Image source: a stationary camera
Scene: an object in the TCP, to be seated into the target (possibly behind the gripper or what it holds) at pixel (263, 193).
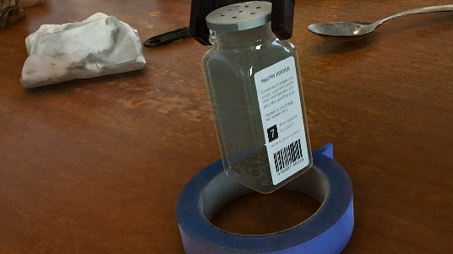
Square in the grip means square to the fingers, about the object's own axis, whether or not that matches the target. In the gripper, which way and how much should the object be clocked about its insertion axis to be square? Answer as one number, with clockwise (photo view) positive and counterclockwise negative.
-33°
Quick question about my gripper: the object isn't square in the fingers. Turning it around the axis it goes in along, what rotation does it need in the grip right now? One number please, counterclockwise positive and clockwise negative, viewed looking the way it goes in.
33°
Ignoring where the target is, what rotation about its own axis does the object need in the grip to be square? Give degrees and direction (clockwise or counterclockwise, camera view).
33° counterclockwise
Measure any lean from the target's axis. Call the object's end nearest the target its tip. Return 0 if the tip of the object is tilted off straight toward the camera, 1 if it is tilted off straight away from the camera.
0
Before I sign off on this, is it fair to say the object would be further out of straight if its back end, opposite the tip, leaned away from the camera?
Yes
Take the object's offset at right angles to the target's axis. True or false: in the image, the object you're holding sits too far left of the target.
False
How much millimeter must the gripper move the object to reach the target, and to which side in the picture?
6.1 mm to the left
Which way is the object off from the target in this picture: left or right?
right
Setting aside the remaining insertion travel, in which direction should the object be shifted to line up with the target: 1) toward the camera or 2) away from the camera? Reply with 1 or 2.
1
